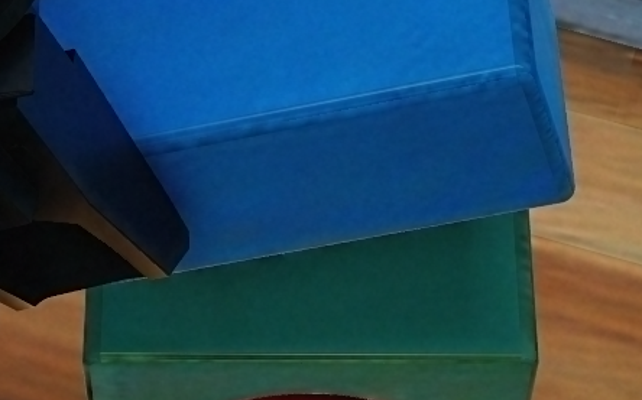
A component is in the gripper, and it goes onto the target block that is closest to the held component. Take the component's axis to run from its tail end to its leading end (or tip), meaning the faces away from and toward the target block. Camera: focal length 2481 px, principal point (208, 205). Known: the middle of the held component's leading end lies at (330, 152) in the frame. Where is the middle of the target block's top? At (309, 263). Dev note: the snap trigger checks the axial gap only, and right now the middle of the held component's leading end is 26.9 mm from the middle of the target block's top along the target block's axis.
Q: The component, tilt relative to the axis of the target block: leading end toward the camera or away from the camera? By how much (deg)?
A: away, 1 degree
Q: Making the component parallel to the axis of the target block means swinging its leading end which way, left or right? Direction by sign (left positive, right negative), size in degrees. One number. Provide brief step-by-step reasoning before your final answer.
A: Leading end at (330, 152)
20 mm back along its center line: (287, 63)
If it were straight, that would be at (335, 59)
The difference has a component of 47.8 px left
At about 8.42 px/mm, that's 47.8 / 8.42 = 5.7 mm
Its tail end leans asin(5.7 / 20) = 17° that way, so its leading end points right
Final answer: +17
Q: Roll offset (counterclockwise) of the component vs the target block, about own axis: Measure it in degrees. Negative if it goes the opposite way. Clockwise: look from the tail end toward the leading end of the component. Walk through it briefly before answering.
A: Across its leading end, its midline runs from (103, 195) to (566, 107)
Matched to the target block, that would run from (104, 189) to (567, 114)
So it's rolled about 2° counterclockwise
Final answer: +2
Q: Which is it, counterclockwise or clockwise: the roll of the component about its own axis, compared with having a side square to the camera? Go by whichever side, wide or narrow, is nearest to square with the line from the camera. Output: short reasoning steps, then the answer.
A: Across its leading end, its midline runs from (103, 195) to (566, 107)
Square to the camera, that would run from (115, 256) to (547, 48)
So it's rolled about 18° clockwise
Final answer: clockwise
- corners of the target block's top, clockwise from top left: (90, 169), (526, 170), (540, 362), (82, 360)
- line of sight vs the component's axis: 36 degrees
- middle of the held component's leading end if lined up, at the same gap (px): (314, 152)
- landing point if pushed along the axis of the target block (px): (324, 263)
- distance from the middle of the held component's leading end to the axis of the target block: 2.0 mm
